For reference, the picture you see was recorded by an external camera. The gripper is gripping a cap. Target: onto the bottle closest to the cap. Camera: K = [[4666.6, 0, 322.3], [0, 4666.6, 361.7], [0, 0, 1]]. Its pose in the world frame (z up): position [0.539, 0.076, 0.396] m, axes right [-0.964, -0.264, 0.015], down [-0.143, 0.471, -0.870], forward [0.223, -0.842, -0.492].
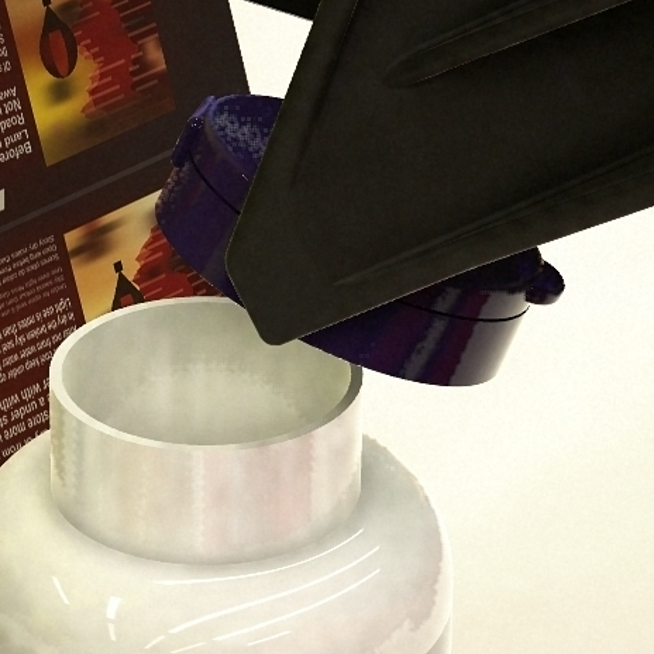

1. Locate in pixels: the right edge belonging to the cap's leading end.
(501, 359)

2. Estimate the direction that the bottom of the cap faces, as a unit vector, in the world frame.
[0.36, 0.23, -0.90]

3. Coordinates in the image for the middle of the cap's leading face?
(328, 284)

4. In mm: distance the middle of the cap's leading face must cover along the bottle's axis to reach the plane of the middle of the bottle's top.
13.8 mm

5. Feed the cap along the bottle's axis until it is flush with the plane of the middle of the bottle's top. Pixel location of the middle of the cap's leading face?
(326, 382)

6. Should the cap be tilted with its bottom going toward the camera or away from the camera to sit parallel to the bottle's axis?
Away

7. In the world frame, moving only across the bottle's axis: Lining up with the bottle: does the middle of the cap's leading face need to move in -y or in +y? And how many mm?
+y, 1.8 mm

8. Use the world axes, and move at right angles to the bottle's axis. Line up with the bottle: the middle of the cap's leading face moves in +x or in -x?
+x

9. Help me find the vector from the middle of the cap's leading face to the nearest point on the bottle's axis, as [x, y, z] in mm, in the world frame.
[15.2, 1.8, 0.0]

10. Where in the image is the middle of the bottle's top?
(206, 371)

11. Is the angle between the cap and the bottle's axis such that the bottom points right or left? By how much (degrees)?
Left, 24.1 deg

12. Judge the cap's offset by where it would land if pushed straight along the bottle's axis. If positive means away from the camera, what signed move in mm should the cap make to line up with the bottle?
+2.3 mm

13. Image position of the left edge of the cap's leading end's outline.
(154, 209)

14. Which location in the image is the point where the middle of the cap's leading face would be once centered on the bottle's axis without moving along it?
(206, 274)
